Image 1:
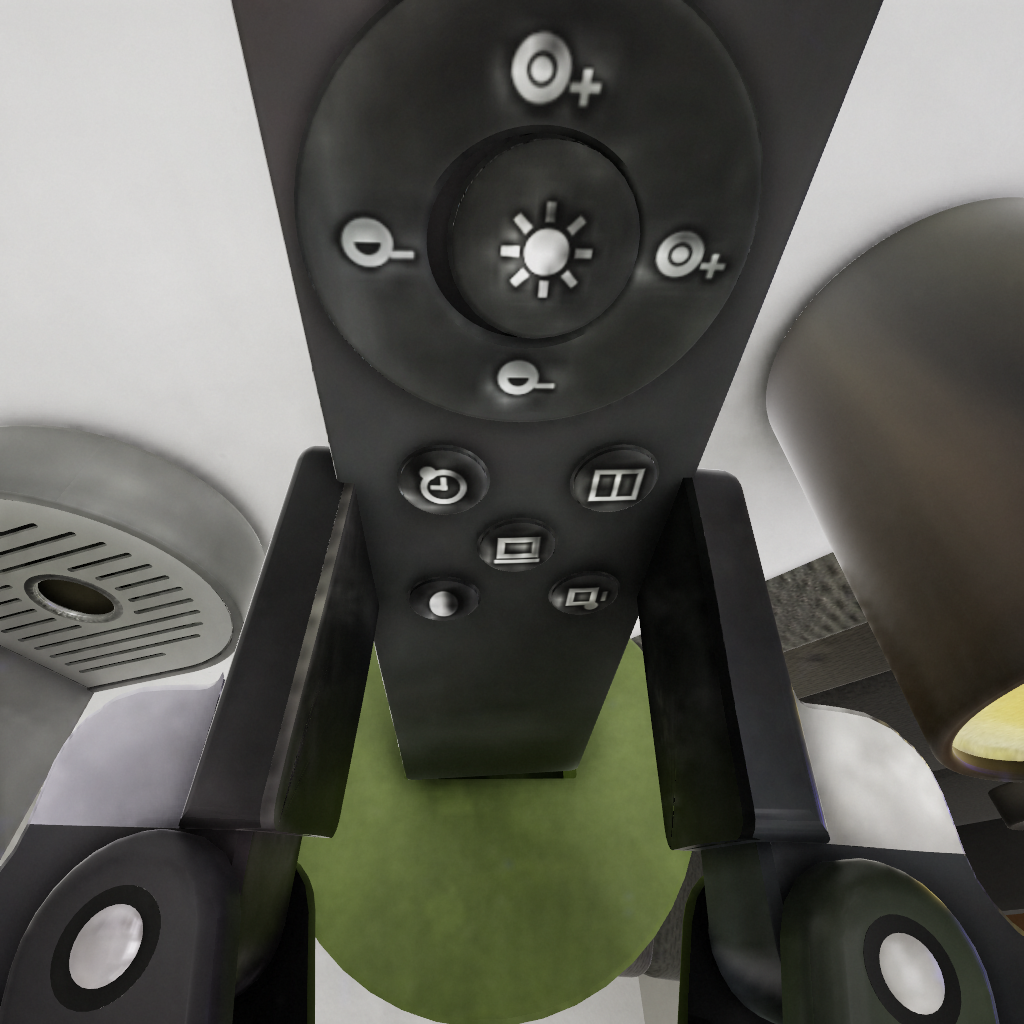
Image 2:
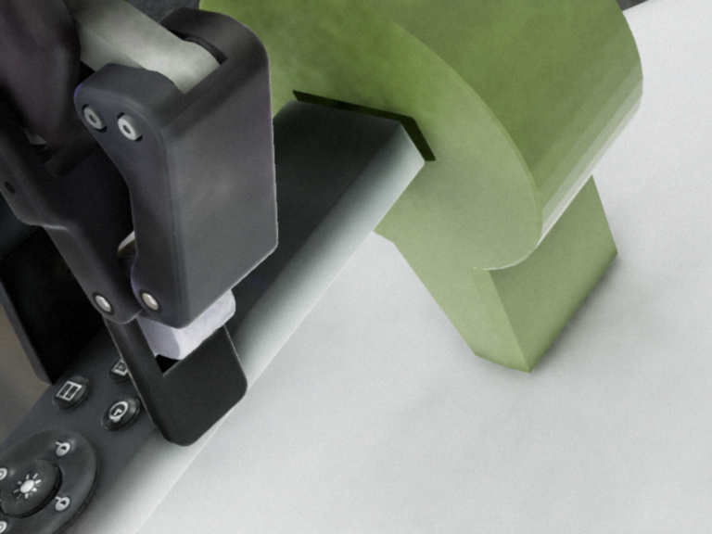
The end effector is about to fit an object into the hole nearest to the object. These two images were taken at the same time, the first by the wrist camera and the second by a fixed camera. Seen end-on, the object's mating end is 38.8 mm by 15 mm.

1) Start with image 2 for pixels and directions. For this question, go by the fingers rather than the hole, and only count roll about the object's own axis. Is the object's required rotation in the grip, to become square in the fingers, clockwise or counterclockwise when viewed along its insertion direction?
Clockwise
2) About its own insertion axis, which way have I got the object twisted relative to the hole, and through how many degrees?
Counterclockwise, through 3.2 degrees.
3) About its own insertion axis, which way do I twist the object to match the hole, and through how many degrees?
Clockwise, through 3.2 degrees.
